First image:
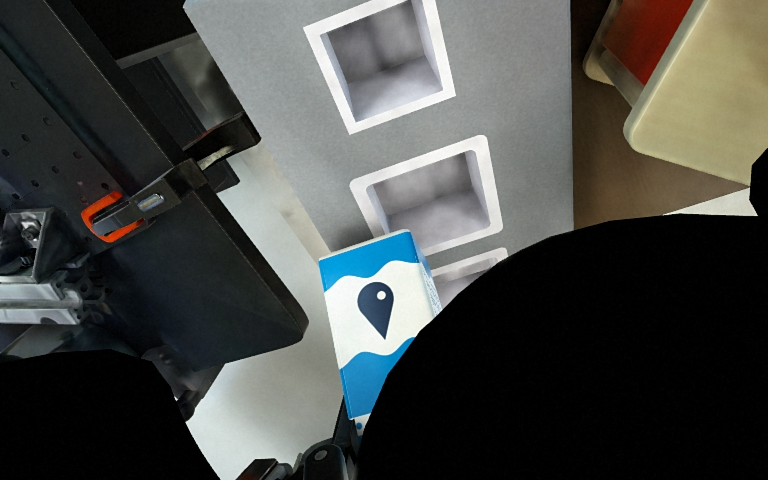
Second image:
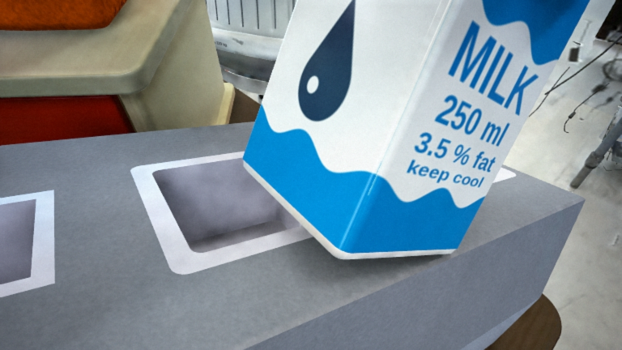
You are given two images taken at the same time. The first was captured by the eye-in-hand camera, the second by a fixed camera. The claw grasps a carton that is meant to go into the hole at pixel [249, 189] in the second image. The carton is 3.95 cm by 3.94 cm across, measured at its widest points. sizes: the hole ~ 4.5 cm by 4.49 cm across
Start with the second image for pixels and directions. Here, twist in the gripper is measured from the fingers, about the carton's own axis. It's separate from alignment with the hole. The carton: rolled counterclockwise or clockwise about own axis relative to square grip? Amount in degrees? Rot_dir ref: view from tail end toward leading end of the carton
Counterclockwise, 2 degrees
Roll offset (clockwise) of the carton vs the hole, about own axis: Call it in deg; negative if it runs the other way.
-2
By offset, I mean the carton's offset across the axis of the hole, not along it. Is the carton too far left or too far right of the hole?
right
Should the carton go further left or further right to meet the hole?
left
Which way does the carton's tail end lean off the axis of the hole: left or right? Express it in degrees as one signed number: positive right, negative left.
16
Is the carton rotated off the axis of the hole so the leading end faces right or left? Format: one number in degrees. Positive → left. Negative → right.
16
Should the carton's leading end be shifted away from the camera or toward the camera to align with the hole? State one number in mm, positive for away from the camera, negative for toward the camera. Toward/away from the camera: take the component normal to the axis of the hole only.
19.9
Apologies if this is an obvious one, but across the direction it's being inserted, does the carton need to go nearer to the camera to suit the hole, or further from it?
further
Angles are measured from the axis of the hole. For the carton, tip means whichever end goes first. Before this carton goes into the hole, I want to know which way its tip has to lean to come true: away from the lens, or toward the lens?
Away from the lens
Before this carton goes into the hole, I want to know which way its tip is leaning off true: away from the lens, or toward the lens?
Toward the lens
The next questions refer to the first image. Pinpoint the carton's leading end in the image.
[374, 257]
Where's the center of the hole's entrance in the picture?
[432, 208]
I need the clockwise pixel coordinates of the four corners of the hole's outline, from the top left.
[364, 187], [475, 147], [491, 226], [396, 258]
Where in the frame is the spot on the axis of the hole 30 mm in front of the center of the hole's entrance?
[450, 260]
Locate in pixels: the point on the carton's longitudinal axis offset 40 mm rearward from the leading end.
[397, 347]
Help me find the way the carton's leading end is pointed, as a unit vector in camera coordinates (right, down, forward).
[-0.23, -0.87, 0.44]
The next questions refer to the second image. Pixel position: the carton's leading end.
[344, 212]
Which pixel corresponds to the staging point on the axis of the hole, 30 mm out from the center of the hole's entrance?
[251, 84]
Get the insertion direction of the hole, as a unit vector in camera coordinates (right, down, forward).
[-0.09, 0.90, 0.42]
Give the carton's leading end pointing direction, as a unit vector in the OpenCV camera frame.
[-0.36, 0.90, 0.25]
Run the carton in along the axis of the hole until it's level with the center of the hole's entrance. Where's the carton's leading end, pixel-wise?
[341, 234]
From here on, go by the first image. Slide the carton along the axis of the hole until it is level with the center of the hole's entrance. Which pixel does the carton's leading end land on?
[372, 246]
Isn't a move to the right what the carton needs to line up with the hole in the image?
Yes
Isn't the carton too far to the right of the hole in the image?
No
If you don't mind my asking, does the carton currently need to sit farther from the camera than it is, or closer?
closer
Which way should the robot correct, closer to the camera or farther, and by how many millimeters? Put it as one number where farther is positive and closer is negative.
-13.1 mm
